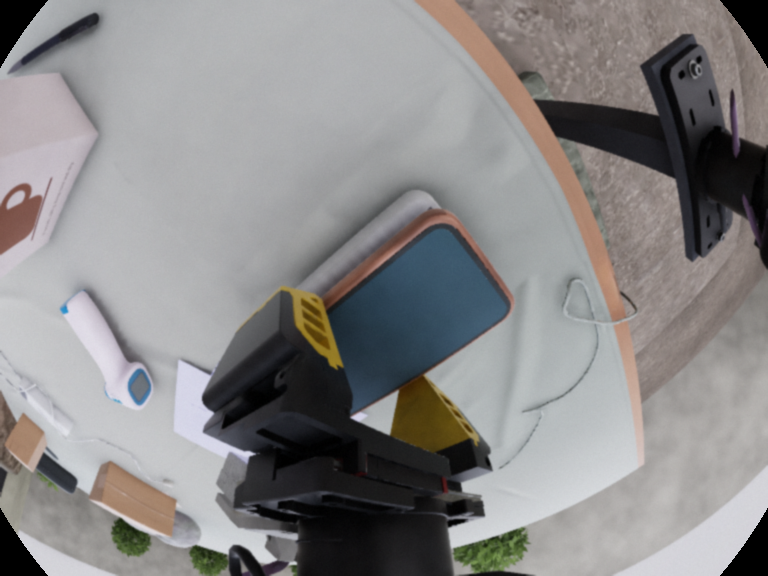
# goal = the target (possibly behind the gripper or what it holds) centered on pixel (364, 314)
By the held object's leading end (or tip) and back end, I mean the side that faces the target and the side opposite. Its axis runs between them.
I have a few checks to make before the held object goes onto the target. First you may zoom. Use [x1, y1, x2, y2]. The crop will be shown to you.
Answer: [180, 120, 580, 520]
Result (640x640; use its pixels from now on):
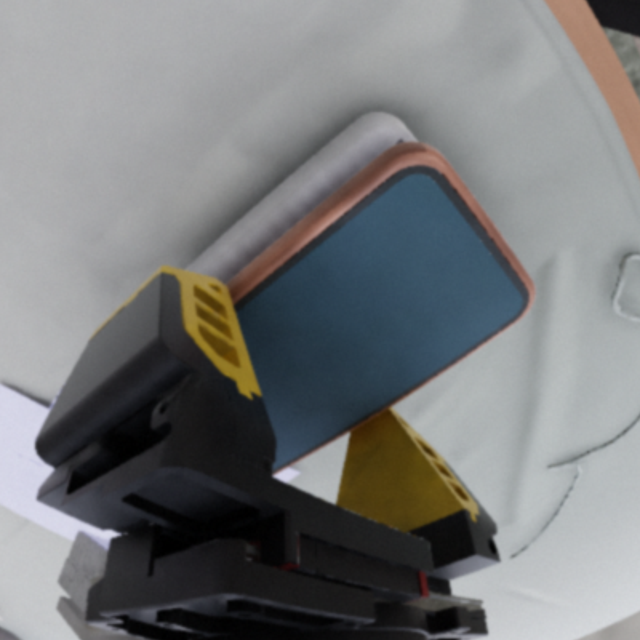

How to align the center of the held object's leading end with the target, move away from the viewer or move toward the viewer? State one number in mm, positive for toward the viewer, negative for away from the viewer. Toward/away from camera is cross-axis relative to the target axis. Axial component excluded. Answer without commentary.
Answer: +9

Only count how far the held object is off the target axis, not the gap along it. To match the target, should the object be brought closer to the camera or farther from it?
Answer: Closer

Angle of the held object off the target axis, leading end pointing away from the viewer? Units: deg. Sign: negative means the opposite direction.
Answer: -1

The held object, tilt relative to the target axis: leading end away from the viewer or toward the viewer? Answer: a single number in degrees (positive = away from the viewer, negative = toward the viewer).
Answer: -1

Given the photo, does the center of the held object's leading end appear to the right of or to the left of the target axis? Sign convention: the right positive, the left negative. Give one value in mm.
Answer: +1

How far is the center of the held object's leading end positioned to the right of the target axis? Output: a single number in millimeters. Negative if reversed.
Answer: +1

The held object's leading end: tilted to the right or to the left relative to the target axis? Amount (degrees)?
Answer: 4° left

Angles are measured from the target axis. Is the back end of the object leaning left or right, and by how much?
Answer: Right, 4°

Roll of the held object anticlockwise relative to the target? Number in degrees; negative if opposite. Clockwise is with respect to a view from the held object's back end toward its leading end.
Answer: 0

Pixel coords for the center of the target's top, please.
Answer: (294,311)

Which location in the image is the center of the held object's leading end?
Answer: (296,355)

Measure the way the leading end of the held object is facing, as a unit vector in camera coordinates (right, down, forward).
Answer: [-0.12, -0.56, 0.82]

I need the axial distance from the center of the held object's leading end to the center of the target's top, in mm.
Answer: 15

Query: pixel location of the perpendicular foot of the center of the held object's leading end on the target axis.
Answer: (294,338)

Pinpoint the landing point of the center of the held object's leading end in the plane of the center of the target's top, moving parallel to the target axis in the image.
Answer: (296,329)
